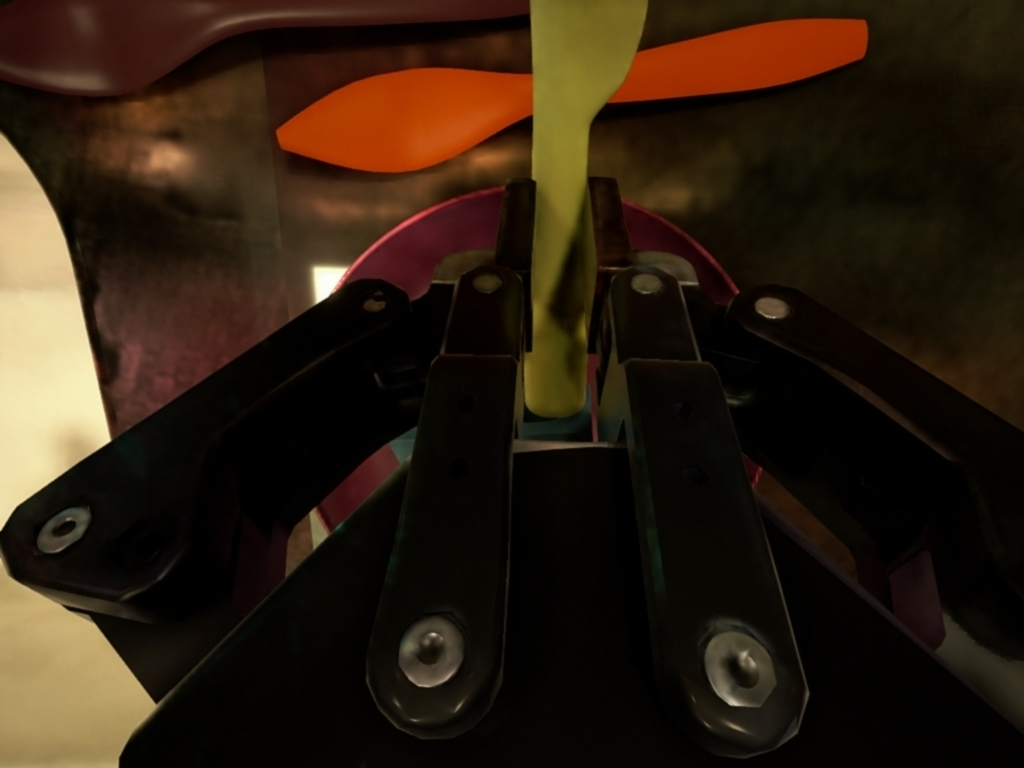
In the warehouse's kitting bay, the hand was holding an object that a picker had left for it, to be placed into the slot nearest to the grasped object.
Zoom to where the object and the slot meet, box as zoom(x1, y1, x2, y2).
zoom(370, 220, 660, 510)
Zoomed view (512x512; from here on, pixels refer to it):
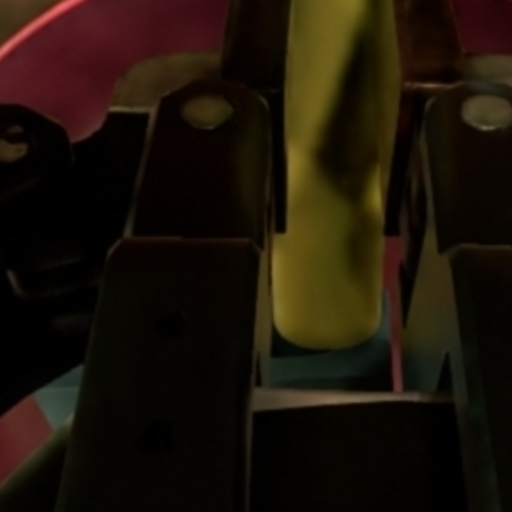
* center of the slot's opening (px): (292, 337)
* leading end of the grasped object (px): (326, 344)
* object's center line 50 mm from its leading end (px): (330, 134)
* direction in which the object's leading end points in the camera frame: [0.05, 0.70, 0.72]
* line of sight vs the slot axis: 39°

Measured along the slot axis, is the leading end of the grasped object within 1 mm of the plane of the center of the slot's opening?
yes
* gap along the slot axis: 0.7 mm
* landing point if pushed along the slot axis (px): (326, 346)

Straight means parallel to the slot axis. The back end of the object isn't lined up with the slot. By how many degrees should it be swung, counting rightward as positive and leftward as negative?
-6°

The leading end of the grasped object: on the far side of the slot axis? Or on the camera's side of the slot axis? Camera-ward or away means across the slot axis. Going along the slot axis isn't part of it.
camera's side

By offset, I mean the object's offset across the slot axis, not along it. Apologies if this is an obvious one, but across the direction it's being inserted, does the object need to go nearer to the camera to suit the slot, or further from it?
further

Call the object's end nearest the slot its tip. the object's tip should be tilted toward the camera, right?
no
